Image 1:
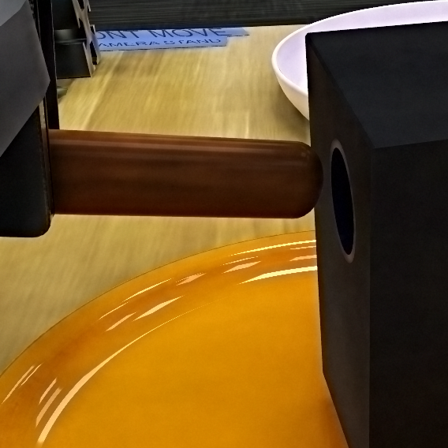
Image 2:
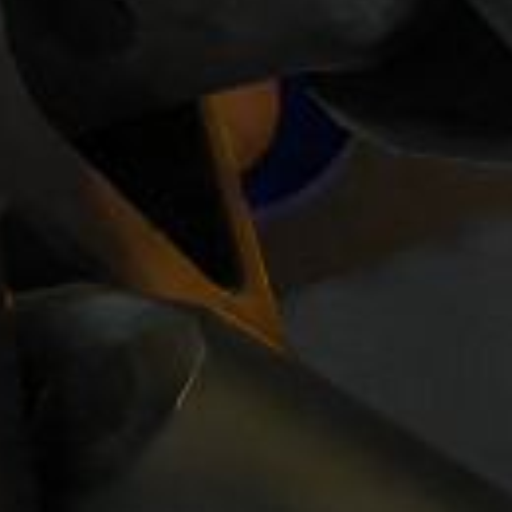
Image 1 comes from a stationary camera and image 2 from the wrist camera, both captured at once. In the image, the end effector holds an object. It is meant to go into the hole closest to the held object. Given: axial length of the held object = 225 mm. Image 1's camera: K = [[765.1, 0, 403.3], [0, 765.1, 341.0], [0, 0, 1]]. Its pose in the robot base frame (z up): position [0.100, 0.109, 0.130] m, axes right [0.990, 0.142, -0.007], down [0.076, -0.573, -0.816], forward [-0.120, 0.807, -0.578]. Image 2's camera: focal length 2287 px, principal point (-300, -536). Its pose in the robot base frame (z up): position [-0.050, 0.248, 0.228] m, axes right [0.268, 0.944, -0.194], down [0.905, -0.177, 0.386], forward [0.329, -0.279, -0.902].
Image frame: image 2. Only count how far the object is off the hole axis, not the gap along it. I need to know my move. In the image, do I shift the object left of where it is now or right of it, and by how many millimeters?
Right of it, 3.2 mm
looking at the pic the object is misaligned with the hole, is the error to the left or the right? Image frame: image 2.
to the left
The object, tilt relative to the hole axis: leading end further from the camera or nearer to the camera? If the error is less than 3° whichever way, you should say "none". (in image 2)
further
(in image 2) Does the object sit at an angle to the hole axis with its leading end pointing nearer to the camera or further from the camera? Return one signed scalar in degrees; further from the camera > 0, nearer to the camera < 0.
10
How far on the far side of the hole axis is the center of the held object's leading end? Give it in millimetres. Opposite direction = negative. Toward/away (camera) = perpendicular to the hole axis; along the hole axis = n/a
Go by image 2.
-4.0
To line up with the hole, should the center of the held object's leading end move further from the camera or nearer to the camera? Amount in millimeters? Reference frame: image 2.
further, 4.0 mm
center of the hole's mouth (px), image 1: (342, 202)
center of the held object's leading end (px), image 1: (322, 181)
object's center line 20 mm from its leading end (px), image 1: (202, 176)
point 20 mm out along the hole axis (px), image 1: (228, 218)
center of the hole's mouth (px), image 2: (286, 114)
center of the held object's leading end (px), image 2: (248, 132)
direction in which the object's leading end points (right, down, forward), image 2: [0.65, 0.68, 0.34]
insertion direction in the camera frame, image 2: [0.66, 0.73, 0.17]
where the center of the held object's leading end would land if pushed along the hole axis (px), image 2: (275, 162)
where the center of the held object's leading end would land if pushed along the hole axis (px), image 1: (342, 178)
